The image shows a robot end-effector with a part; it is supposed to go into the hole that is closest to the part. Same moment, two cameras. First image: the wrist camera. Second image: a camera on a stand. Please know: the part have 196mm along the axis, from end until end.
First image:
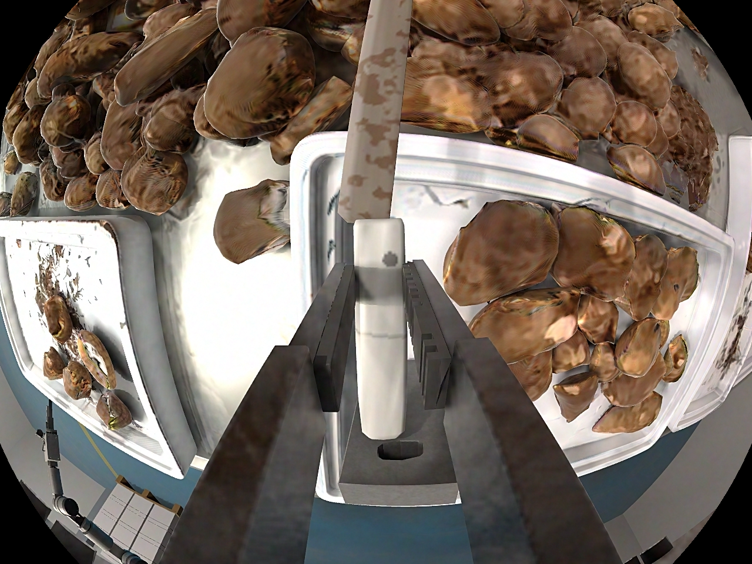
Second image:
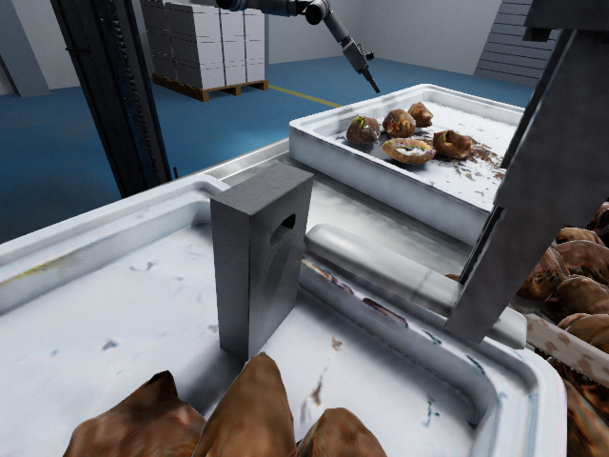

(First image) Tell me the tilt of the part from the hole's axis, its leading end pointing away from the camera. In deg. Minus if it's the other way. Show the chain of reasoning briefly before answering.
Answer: Leading end at (383, 436)
50 mm back along its center line: (382, 347)
If it were straight, that would be at (373, 349)
The difference has a component of 0.7 px farther from the camera
At about 1.38 px/mm, that's 0.7 / 1.38 = 0.5 mm
Its rear end leans asin(0.5 / 50) = 1° that way, so its leading end points closer to the camera
Answer: -1
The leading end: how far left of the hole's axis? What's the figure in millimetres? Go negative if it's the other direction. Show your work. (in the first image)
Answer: Leading end at (383, 436), hole at (400, 449)
Gap along the axis ≈ 10.6 mm
Pushed straight in, it lands at (384, 449)
Its miss has a component of 15.9 px left
Scale that way ≈ 2.04 px/mm
Offset = 15.9 / 2.04 = 7.8 mm
Answer: 7.8
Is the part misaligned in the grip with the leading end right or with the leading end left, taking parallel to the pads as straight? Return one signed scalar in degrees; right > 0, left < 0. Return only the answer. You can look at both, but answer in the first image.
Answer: -1
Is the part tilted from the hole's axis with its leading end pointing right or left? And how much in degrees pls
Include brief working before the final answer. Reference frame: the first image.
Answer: Leading end at (383, 436)
50 mm back along its center line: (382, 347)
If it were straight, that would be at (373, 349)
The difference has a component of 9.0 px right
At about 2.68 px/mm, that's 9.0 / 2.68 = 3.4 mm
Its rear end leans asin(3.4 / 50) = 4° that way, so its leading end points left
Answer: left, 4°
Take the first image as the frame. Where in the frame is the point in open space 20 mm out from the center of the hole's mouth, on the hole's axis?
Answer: (399, 423)
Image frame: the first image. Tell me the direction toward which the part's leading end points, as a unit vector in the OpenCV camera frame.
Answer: [0.02, 0.95, 0.30]
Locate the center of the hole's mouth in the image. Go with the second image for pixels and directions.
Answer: (283, 230)
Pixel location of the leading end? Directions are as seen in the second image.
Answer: (309, 231)
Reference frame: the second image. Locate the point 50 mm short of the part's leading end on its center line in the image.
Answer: (404, 277)
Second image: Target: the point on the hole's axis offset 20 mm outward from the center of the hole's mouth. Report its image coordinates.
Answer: (318, 245)
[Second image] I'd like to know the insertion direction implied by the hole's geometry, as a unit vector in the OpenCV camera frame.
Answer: [-0.87, -0.36, 0.35]
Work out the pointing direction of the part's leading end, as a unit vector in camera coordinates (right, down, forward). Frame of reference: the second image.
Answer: [-0.83, -0.40, 0.39]
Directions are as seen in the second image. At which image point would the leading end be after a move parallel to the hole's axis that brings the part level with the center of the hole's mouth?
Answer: (291, 224)
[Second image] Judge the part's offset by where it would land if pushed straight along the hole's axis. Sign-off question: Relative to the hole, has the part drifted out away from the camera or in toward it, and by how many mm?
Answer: Out away from the camera, 6.4 mm
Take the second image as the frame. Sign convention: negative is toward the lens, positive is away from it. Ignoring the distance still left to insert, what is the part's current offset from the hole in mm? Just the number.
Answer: 6.4
